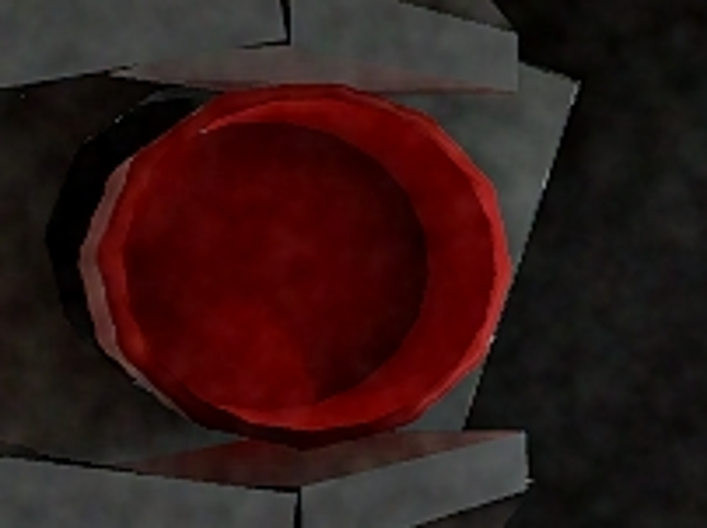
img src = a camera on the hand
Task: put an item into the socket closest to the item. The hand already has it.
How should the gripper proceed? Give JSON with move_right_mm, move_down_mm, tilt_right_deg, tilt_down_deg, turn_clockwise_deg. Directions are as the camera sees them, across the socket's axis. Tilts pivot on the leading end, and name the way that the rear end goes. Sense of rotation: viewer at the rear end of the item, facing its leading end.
{"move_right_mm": -1.9, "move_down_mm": -2.6, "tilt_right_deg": 0, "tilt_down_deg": 0, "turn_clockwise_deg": 0}

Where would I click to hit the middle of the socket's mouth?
(249, 244)

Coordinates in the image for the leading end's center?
(273, 267)

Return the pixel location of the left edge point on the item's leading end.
(76, 267)

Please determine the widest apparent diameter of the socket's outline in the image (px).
381 px

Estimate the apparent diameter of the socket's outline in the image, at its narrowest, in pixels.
327 px

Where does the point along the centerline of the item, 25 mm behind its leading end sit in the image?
(317, 265)

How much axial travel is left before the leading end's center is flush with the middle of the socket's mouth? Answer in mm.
Can't tell exactly from nearly end-on: roughly 0 to 10 mm. A look from the side would settle it.

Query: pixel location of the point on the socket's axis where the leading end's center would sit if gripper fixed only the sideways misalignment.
(253, 243)

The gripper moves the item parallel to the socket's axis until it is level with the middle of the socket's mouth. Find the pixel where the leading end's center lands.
(268, 267)
